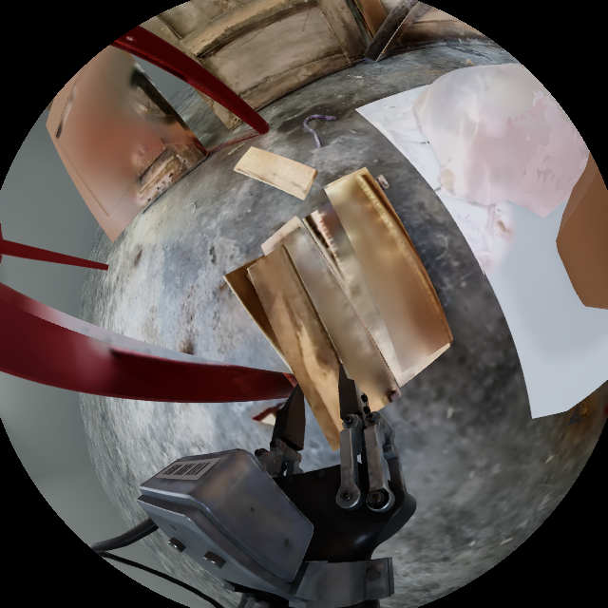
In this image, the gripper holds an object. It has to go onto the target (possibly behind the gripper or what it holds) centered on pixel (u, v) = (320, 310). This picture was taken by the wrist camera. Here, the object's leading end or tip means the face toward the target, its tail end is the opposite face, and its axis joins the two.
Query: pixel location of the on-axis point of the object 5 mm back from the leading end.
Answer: (307, 345)
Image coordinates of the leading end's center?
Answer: (309, 344)
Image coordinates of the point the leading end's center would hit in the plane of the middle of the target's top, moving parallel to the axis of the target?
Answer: (314, 344)
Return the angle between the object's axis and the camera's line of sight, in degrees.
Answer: 21°
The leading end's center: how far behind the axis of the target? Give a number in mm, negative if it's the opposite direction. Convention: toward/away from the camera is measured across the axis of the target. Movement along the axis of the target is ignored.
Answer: 0.8
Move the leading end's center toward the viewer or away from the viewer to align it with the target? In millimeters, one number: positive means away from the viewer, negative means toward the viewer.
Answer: -0.8
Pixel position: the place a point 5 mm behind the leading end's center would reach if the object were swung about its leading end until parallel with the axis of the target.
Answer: (307, 345)
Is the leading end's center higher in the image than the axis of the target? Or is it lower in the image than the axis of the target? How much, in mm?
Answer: lower, 31.6 mm
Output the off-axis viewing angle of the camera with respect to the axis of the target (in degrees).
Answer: 23°
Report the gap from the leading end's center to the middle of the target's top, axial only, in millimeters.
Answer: 10.1 mm
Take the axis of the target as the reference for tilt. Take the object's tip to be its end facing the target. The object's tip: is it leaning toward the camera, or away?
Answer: away
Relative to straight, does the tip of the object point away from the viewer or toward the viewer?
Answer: away
